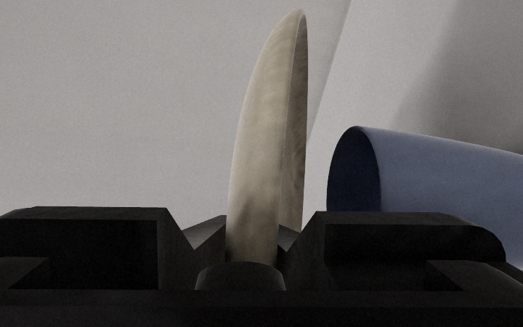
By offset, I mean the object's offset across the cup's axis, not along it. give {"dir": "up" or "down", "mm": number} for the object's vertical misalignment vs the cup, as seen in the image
{"dir": "down", "mm": 3}

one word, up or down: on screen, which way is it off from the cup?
down

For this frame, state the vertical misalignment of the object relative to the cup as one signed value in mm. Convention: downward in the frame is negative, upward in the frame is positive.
-3 mm

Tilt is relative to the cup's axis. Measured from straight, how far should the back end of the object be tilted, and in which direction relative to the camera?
14°, toward the camera

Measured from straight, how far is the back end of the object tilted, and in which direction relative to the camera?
14°, away from the camera

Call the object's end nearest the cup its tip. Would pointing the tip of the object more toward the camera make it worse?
Yes

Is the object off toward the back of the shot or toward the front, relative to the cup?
Toward the back

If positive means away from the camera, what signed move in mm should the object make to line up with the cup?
-9 mm

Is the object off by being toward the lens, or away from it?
Away from the lens, 9 mm.
